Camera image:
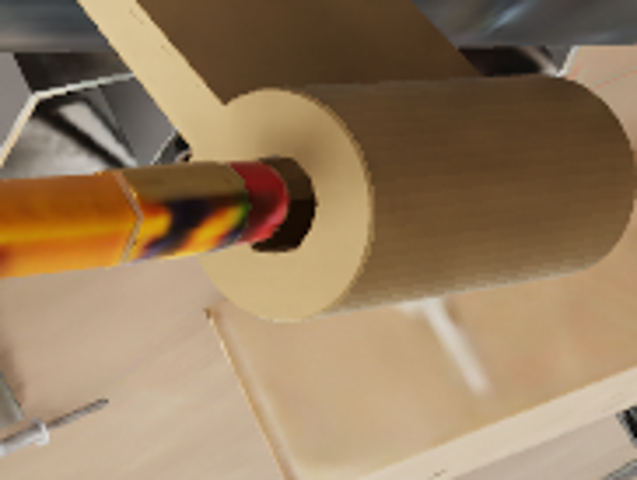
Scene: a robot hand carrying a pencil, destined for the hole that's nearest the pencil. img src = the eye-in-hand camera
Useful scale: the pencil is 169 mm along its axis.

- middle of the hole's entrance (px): (273, 205)
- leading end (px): (260, 201)
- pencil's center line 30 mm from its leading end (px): (49, 221)
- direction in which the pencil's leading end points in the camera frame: [0.65, 0.03, 0.76]
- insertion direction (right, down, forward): [0.71, 0.01, 0.71]
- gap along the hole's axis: 2.8 mm
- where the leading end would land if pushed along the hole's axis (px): (280, 199)
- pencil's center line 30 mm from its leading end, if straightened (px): (29, 225)
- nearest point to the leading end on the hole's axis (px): (254, 207)
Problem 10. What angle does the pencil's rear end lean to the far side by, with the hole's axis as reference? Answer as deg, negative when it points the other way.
-4.2
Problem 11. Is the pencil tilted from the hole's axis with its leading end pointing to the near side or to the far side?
far side
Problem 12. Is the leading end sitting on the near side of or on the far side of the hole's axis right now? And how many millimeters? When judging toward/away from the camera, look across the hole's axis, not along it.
near side, 0.8 mm
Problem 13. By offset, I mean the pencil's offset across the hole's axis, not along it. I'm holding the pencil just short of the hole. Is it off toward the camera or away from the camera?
It's off toward the camera.
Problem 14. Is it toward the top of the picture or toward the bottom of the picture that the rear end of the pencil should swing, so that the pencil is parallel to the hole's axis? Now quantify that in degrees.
down, 0.3°
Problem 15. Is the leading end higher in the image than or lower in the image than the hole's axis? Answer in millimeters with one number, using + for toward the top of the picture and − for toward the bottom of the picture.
0.5
